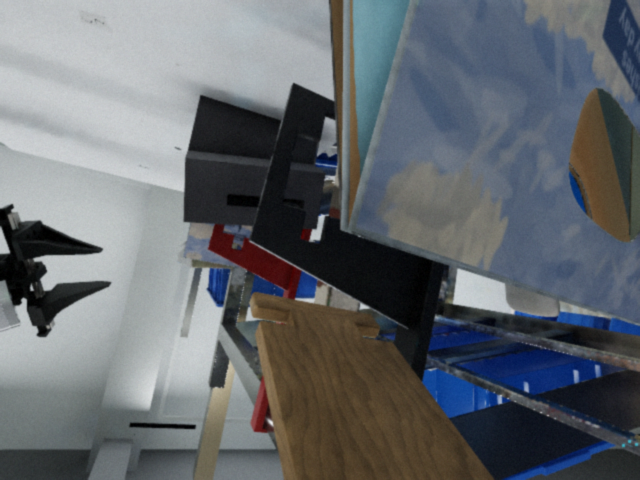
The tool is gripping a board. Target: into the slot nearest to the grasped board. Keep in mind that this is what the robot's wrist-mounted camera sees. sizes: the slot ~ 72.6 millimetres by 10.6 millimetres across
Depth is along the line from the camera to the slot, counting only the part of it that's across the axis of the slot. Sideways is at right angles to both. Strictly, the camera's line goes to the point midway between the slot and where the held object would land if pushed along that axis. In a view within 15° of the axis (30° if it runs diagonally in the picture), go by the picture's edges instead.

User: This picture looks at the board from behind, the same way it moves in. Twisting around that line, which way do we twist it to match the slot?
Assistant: Counterclockwise.
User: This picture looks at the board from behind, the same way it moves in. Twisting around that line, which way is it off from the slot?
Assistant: Clockwise.
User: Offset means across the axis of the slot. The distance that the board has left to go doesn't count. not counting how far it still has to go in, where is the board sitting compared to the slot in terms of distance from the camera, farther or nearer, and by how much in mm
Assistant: farther, 9.1 mm
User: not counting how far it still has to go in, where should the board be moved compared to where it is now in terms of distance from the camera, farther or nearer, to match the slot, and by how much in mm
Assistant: nearer, 9.1 mm
